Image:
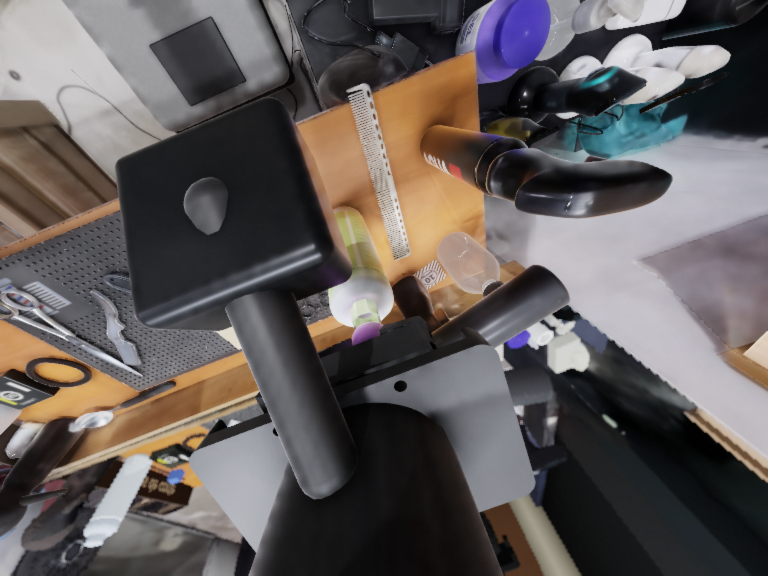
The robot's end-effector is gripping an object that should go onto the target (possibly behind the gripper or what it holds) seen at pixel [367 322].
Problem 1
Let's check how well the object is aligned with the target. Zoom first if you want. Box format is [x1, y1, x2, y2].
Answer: [320, 290, 420, 390]
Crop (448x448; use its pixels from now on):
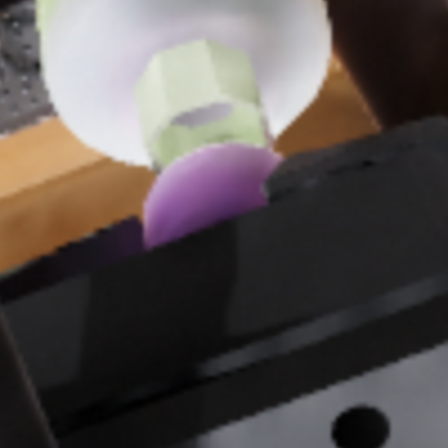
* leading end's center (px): [225, 205]
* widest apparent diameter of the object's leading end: 164 px
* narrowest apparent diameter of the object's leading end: 126 px
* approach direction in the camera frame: [-0.21, -0.58, 0.79]
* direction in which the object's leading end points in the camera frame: [-0.17, -0.48, 0.86]
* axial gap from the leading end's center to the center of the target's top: 5.8 mm
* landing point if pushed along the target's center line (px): [220, 180]
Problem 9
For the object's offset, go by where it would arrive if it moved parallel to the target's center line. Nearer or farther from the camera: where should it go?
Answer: nearer
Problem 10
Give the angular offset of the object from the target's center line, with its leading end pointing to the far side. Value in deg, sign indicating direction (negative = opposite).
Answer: 7.4
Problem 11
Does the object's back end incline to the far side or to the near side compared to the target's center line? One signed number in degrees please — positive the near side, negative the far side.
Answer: 7.4
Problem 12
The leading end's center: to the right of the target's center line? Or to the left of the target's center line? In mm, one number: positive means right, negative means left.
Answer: 0.2
